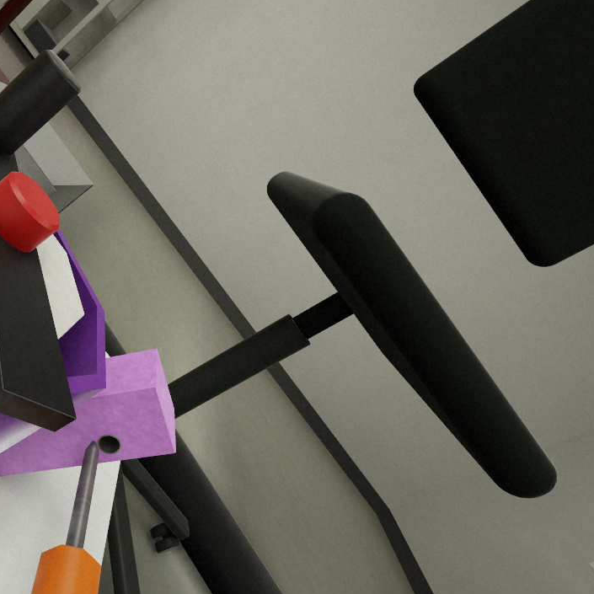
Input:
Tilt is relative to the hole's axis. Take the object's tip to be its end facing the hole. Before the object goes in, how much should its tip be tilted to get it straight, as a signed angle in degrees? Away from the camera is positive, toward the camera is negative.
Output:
+4°
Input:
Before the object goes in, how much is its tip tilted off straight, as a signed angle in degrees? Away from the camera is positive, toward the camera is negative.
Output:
-4°
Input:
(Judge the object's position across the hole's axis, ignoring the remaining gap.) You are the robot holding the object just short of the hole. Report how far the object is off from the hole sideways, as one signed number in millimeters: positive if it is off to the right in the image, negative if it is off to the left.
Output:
-5.3 mm
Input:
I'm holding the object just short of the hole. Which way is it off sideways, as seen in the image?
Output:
Left.
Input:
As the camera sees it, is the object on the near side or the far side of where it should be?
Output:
the near side
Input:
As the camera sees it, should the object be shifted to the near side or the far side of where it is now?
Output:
the far side
